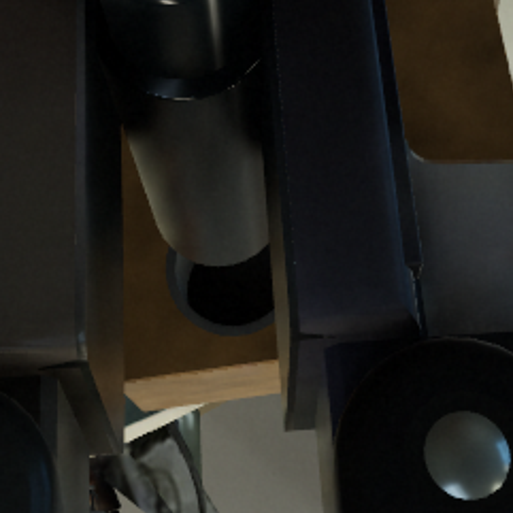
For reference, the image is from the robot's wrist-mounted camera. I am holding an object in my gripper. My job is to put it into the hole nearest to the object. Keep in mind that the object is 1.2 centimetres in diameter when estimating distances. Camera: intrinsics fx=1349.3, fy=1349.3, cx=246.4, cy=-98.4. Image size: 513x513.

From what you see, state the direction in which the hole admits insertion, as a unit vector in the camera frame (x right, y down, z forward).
[0.06, 0.46, 0.89]
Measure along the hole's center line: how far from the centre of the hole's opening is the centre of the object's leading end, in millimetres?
Unclear from nearly end-on: probably 32 to 49 mm. A look from the side would settle it.
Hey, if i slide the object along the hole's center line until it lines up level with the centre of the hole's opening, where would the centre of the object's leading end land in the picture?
[243, 282]
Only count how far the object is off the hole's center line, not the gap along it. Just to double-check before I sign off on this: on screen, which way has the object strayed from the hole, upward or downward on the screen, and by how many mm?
Downward, 2 mm
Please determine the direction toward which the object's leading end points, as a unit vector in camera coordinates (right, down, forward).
[0.04, 0.48, 0.88]
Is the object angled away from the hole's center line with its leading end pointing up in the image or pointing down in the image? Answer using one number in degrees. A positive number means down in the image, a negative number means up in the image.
+1.5
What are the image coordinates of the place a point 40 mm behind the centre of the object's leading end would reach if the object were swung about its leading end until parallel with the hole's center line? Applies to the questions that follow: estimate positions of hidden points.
[171, 41]
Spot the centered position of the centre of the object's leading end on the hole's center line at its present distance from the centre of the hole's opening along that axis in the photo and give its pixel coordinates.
[207, 181]
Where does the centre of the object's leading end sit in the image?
[219, 201]
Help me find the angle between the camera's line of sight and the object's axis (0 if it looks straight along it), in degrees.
16.5 degrees
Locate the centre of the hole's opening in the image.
[233, 265]
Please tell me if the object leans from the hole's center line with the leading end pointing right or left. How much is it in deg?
Left, 1.3 degrees
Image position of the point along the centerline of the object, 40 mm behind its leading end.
[185, 26]
